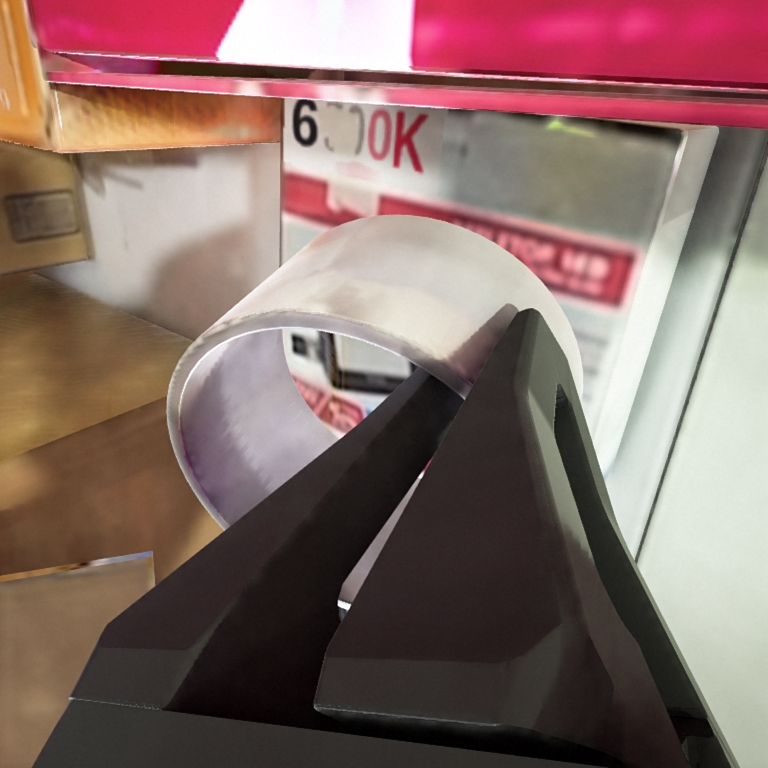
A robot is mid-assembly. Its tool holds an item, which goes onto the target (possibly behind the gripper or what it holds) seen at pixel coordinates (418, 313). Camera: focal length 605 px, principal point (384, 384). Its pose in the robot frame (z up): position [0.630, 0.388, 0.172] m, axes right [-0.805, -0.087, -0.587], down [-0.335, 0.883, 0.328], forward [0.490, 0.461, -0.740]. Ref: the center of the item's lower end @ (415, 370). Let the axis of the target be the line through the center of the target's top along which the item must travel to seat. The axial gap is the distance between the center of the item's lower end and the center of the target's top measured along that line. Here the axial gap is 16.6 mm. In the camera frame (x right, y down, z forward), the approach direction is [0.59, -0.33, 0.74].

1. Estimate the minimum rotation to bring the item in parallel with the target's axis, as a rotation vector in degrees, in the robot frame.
[11, 15, 0]
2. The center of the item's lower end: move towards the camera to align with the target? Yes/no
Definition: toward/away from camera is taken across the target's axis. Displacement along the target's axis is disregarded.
no
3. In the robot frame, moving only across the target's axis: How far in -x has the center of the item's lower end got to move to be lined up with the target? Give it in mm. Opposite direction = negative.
-10.9
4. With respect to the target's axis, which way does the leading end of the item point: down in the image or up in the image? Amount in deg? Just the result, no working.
up, 18°
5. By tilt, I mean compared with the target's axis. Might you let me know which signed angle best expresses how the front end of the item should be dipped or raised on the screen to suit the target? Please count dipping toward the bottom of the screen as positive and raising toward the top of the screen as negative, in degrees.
+18°
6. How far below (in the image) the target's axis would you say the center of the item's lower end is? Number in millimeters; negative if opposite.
+12.7
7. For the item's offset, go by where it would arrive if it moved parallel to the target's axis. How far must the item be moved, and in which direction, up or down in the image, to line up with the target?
12.7 mm up
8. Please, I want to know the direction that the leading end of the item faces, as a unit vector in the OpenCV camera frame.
[0.36, -0.56, 0.74]
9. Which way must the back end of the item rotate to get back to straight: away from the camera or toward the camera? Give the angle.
Away from the camera, 5°
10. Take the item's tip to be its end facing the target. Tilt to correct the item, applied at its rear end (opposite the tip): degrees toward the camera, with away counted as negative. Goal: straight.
-5°
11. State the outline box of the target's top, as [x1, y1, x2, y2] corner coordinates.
[276, 76, 688, 555]
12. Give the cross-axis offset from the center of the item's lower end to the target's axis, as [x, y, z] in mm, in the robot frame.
[10.9, -7.4, 0.0]
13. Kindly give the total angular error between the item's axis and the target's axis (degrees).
19°
